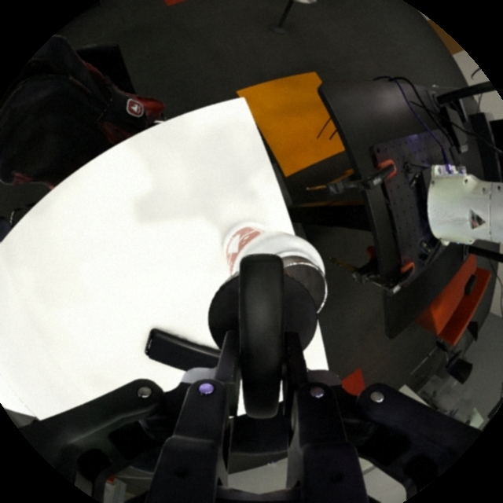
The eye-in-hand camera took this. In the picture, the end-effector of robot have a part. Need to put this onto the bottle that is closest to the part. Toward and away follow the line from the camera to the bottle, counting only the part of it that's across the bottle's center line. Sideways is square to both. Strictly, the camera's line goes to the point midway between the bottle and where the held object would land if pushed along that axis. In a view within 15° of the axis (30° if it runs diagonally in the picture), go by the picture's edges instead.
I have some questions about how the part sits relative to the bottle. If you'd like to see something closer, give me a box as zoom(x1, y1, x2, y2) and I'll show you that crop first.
zoom(150, 150, 420, 420)
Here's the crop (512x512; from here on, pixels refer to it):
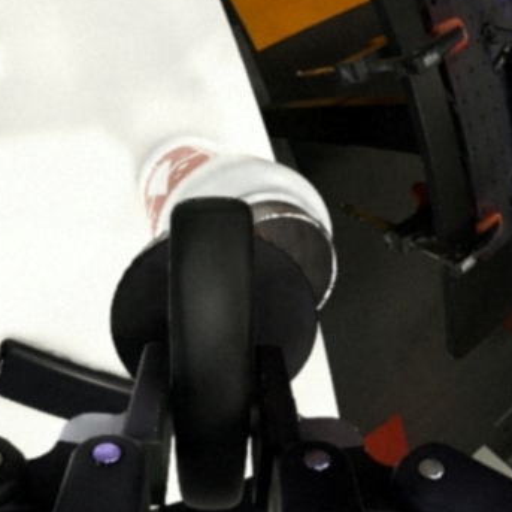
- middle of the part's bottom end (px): (214, 304)
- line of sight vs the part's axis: 24°
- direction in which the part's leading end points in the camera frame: [0.06, -0.12, 0.99]
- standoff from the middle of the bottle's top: 10.1 mm
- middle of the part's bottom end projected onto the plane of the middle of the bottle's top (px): (208, 293)

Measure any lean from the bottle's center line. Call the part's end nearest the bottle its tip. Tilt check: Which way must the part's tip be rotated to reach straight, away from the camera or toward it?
The tip must be rotated 12° toward the camera.

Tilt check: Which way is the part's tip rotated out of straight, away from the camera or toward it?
The tip is rotated 12° away from the camera.

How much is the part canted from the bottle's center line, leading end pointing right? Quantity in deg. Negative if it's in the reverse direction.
9

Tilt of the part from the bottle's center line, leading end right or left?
right

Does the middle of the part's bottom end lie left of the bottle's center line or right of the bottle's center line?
left
